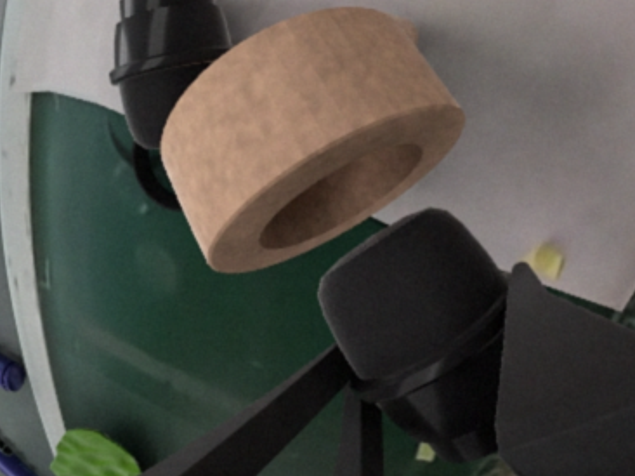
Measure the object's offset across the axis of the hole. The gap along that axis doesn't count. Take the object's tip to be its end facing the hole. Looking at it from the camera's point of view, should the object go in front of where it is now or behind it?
behind
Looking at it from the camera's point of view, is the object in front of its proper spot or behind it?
front
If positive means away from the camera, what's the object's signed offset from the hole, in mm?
-5 mm
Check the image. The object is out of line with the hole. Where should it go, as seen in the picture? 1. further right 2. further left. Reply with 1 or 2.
2
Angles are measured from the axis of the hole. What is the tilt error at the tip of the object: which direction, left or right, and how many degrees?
Left, 1.9°
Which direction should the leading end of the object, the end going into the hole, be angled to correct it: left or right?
right
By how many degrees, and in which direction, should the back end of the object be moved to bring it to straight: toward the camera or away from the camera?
8.5°, toward the camera
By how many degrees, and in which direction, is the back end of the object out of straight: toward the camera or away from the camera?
8.5°, away from the camera
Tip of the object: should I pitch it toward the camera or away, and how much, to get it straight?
Away, 8.5°
